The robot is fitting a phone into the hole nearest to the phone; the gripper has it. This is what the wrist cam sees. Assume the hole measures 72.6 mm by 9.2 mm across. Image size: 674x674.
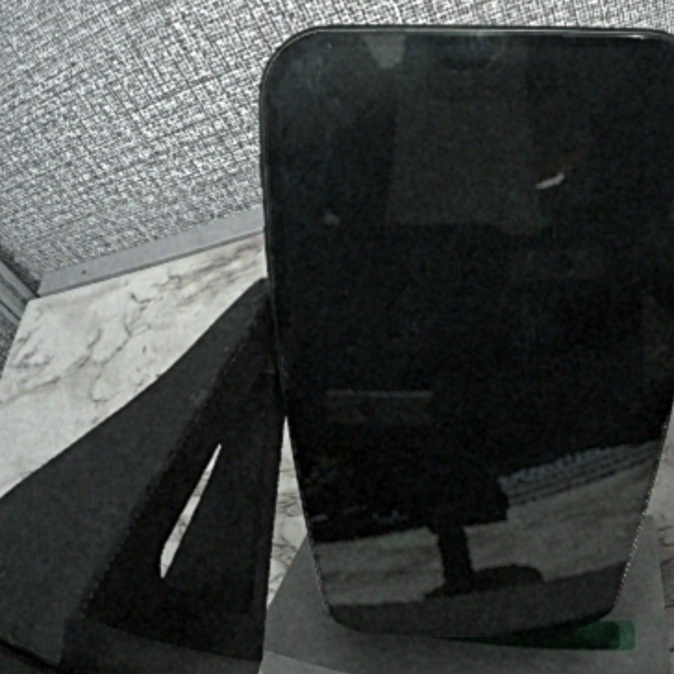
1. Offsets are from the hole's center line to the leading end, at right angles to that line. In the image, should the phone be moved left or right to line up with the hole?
Right
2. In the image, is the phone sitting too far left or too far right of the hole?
Left
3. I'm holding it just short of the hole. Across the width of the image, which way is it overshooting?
To the left.
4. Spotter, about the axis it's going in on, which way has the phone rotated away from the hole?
Counterclockwise
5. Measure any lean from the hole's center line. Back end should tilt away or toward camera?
toward
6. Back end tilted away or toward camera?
away
